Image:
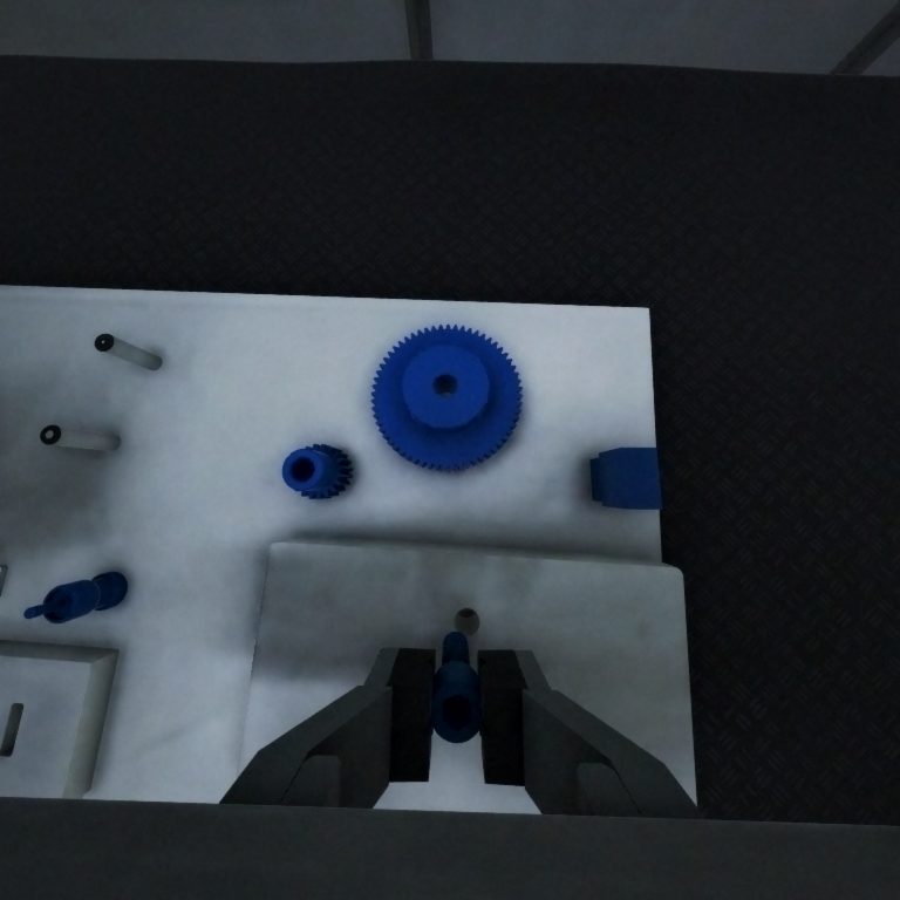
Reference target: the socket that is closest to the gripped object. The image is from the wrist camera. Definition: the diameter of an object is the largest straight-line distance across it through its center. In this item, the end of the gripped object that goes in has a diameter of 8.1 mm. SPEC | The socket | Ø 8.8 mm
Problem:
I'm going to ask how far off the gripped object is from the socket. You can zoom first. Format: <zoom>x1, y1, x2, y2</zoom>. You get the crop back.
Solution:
<zoom>370, 580, 540, 750</zoom>
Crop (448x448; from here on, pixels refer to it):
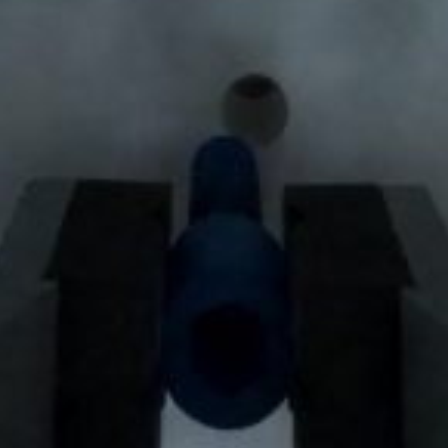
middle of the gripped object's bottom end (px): (224, 168)
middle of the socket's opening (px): (255, 111)
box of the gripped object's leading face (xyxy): [191, 132, 257, 204]
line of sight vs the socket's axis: 25°
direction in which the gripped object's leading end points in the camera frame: [0.01, 0.15, 0.99]
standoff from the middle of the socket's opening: 6.2 mm
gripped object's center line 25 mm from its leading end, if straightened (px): (223, 327)
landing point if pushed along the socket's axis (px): (224, 141)
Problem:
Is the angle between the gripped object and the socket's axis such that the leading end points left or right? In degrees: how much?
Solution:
left, 1°
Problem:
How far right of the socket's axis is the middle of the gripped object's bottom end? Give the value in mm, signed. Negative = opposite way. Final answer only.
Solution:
-4.2
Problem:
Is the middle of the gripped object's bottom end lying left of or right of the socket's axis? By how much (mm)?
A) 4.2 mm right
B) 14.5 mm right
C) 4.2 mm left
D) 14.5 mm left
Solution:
C
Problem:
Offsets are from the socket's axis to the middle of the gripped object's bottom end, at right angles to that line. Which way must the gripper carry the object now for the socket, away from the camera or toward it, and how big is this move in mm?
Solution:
Toward the camera, 3.7 mm.
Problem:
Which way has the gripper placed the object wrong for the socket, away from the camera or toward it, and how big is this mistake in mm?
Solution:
Away from the camera, 3.7 mm.
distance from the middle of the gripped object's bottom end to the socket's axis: 5.6 mm
